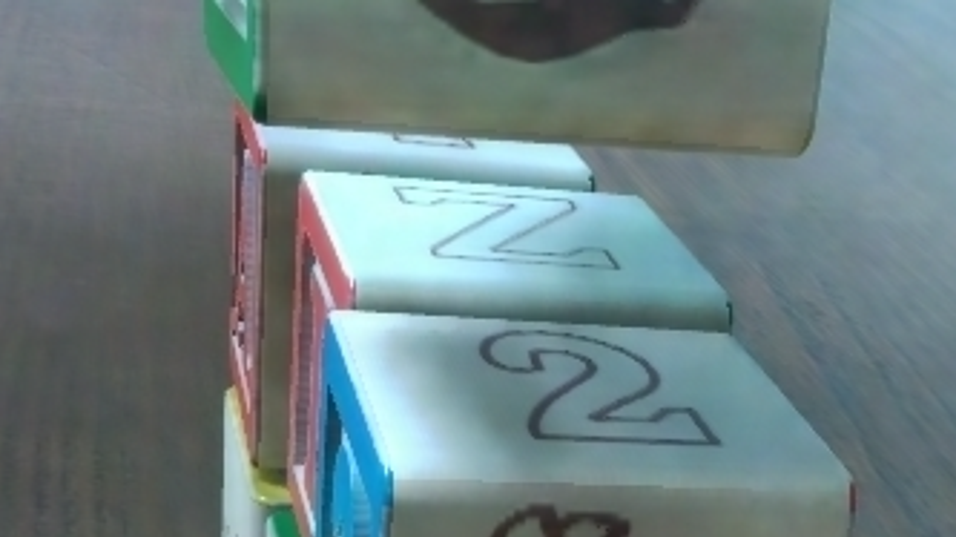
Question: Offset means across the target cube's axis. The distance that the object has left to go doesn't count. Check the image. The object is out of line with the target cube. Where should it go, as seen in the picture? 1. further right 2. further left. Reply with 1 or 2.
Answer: 1
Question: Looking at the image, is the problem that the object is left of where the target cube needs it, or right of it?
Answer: It's left of it.
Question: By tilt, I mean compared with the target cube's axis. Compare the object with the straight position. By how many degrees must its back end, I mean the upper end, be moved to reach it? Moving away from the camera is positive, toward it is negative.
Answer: -4°
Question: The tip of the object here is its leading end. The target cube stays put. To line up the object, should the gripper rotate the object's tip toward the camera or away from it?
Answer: Rotate the tip 4° away from the camera.
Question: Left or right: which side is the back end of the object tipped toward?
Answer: Left
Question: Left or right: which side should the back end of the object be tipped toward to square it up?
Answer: Right
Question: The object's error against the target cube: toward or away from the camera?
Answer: Toward
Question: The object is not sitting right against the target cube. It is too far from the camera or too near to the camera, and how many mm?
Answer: Too near to the camera, by 1.8 mm.
